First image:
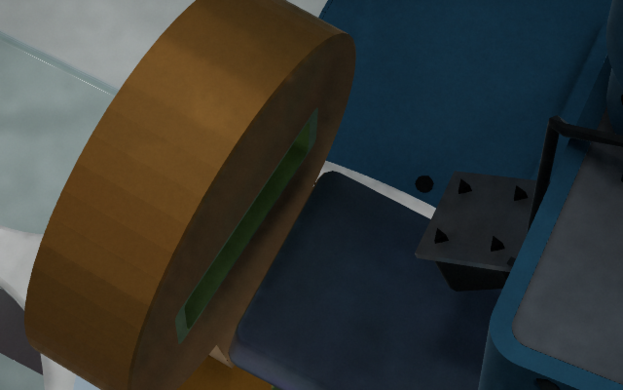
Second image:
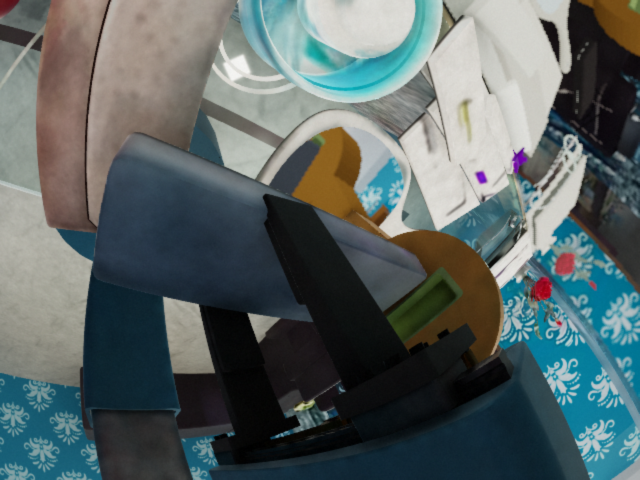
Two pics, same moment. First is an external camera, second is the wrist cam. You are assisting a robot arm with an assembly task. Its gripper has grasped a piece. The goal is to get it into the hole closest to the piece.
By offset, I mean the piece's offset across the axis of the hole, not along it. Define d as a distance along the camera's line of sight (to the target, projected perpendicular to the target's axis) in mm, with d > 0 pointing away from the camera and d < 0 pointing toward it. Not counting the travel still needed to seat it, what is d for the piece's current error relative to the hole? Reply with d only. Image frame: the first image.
20.7
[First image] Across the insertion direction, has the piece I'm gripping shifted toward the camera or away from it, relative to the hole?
It has shifted away from the camera.
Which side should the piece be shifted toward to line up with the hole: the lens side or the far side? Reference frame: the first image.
the lens side
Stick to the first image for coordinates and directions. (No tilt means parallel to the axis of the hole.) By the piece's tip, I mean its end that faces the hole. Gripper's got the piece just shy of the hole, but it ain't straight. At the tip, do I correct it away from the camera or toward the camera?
Away
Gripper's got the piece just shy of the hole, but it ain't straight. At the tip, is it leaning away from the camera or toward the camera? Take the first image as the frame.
Toward
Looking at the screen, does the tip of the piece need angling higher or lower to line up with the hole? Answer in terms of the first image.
Higher
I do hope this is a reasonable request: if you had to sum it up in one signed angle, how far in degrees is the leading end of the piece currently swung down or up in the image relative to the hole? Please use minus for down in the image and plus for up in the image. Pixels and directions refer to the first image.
-2°
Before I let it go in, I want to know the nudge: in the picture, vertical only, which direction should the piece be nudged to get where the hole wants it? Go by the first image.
Up
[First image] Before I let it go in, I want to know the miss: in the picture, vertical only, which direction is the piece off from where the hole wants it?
Down
